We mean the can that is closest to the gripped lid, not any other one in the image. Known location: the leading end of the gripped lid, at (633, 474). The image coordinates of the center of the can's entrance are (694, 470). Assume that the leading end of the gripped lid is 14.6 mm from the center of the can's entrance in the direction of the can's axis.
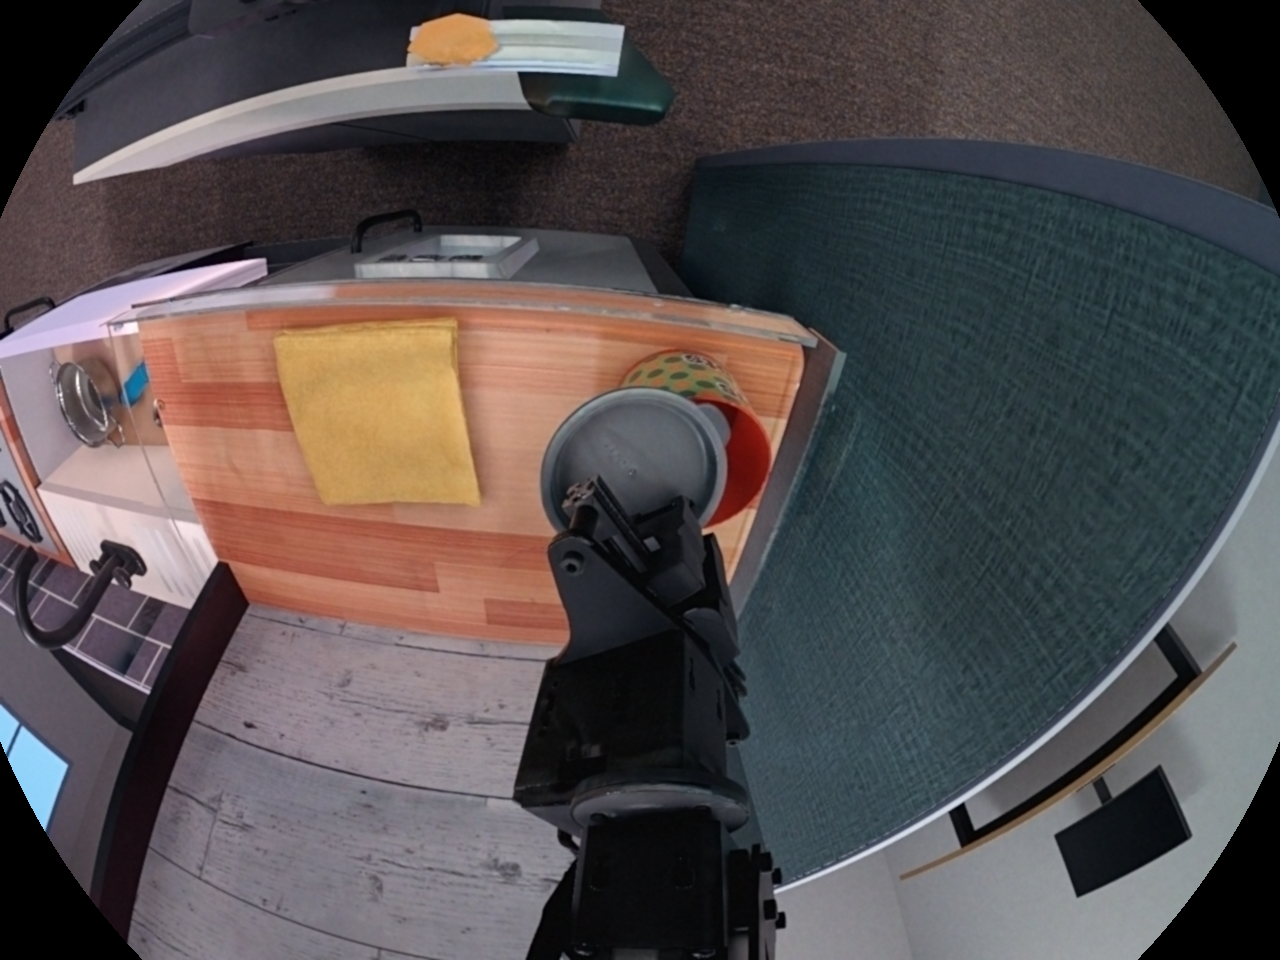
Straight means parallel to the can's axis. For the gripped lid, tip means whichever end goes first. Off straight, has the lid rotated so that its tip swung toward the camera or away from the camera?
Away from the camera
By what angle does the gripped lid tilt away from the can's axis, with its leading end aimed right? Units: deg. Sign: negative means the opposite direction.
-11
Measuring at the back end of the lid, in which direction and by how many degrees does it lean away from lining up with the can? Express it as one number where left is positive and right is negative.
-11°
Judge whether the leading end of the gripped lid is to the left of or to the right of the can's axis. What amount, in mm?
left, 22.7 mm
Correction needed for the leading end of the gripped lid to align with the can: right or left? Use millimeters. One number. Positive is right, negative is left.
22.7
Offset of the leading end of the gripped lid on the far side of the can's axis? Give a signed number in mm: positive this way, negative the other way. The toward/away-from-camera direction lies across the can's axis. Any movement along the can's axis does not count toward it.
-13.7
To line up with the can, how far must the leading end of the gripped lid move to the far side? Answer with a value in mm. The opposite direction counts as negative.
13.7
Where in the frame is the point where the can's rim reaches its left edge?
(617, 486)
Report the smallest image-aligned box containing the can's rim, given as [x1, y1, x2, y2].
[616, 399, 769, 529]
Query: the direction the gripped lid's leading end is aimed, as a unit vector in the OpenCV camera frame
[-0.23, -0.40, 0.89]
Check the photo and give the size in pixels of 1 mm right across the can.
2.5
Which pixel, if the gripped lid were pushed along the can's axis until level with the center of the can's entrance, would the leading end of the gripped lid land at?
(630, 453)
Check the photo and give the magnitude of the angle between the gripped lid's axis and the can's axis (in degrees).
14°
